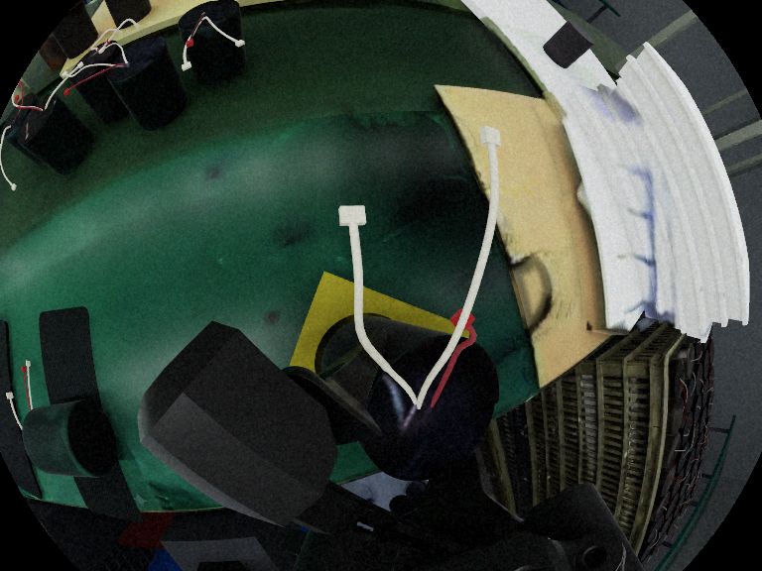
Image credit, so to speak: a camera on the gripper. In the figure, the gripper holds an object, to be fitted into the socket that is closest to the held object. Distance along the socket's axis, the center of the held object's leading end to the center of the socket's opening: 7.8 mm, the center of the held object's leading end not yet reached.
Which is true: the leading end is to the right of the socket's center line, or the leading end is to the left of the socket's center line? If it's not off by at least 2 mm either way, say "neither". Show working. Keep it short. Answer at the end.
Leading end at (369,365), socket at (367,364)
Gap along the axis ≈ 7.8 mm
Pushed straight in, it lands at (367,364)
Its miss has a component of 0.5 px right
Scale that way ≈ 1.24 px/mm
Offset = 0.5 / 1.24 = 0.4 mm
=> neither
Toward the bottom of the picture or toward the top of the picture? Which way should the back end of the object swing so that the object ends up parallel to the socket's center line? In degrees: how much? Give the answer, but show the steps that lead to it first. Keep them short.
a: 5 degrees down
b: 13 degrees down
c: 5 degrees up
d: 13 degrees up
Leading end at (369,365)
50 mm back along its center line: (397,385)
If it were straight, that would be at (387,378)
The difference has a component of 7.4 px toward the bottom of the picture
At about 1.59 px/mm, that's 7.4 / 1.59 = 4.7 mm
Its back end leans asin(4.7 / 50) = 5° that way, so its leading end points toward the top of the picture
=> c
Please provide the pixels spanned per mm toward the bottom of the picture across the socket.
1.2
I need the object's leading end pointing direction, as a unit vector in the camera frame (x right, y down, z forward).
[-0.37, 0.02, 0.93]
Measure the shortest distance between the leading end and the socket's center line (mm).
0.6 mm
